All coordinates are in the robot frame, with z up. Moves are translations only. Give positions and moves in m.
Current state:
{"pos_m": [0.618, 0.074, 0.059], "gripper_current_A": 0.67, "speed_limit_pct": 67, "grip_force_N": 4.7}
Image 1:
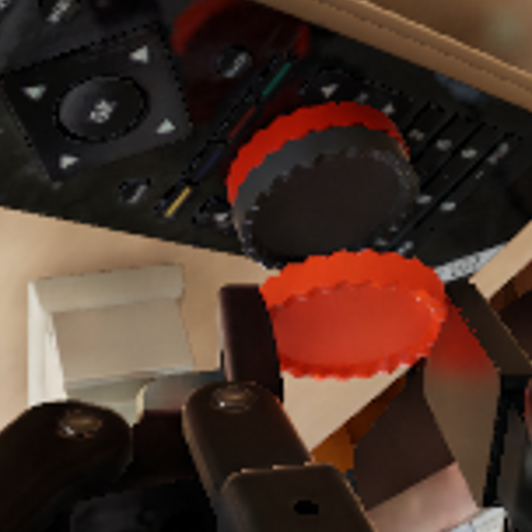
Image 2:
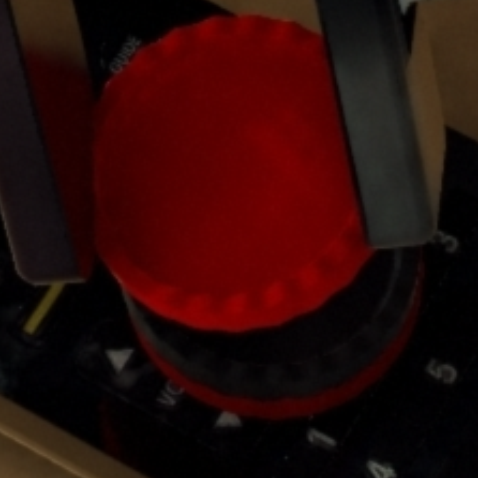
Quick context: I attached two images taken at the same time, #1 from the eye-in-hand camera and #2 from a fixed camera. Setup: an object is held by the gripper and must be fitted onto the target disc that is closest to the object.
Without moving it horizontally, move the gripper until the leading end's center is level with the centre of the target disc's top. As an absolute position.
[0.618, 0.074, 0.042]
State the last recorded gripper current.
0.67 A
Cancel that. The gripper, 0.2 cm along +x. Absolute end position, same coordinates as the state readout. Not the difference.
[0.620, 0.074, 0.059]
